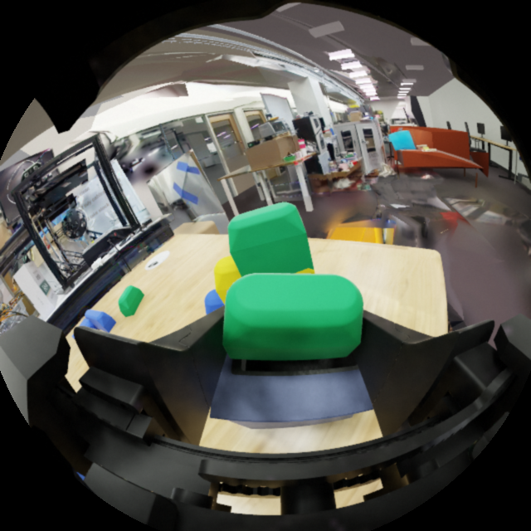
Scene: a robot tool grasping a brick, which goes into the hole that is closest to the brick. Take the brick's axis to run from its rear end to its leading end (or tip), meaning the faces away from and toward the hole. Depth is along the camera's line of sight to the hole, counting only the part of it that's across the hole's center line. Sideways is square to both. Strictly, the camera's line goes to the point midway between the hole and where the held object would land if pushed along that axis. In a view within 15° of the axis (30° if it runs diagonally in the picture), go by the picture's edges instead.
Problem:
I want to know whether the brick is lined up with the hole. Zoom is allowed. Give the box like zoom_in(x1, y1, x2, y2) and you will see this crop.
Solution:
zoom_in(130, 210, 350, 430)
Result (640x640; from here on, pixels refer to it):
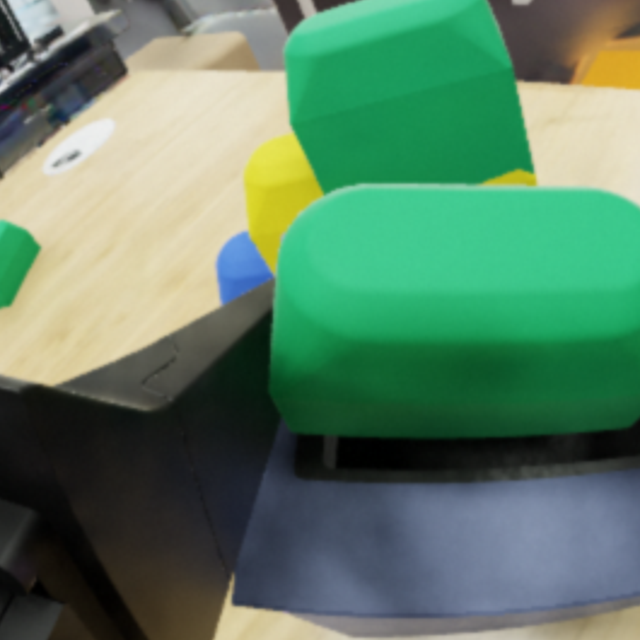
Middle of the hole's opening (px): (496, 388)
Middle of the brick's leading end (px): (462, 360)
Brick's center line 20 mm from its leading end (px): (474, 310)
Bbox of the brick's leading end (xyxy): [287, 287, 633, 432]
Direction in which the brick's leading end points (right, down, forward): [0.01, 0.70, 0.72]
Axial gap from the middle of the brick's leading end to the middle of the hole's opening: 3.6 mm
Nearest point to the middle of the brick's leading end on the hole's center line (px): (499, 381)
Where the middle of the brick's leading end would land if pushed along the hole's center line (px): (460, 367)

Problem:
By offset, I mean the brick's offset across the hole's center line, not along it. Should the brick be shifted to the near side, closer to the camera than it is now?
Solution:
Yes

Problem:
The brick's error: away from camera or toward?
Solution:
Away from the camera.

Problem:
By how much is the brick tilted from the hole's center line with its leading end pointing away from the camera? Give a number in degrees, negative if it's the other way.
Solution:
+1
